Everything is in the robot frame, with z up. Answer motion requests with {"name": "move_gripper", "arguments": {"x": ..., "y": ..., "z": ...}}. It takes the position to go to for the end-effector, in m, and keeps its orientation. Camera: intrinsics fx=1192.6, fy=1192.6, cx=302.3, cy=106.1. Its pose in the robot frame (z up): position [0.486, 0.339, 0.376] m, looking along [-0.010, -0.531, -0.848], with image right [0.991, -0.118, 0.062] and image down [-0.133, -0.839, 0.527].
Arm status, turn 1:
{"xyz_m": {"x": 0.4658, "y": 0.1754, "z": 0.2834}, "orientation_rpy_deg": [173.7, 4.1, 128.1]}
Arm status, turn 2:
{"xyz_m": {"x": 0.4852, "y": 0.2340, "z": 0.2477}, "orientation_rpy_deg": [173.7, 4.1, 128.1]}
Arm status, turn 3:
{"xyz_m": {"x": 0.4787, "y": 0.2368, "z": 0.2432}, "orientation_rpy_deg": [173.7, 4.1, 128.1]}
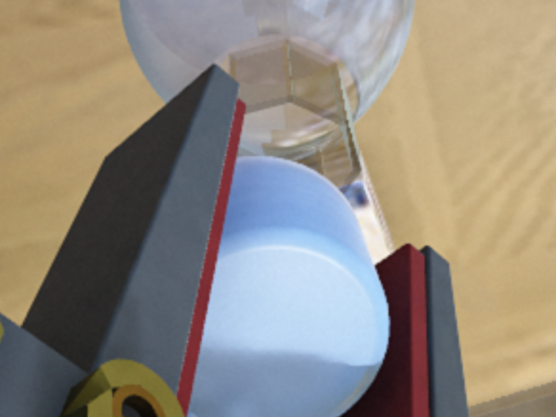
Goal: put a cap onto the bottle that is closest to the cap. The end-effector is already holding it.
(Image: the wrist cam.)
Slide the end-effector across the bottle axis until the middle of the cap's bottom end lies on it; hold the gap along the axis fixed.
{"name": "move_gripper", "arguments": {"x": 0.4838, "y": 0.2311, "z": 0.2432}}

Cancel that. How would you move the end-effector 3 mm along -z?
{"name": "move_gripper", "arguments": {"x": 0.4787, "y": 0.2368, "z": 0.2402}}
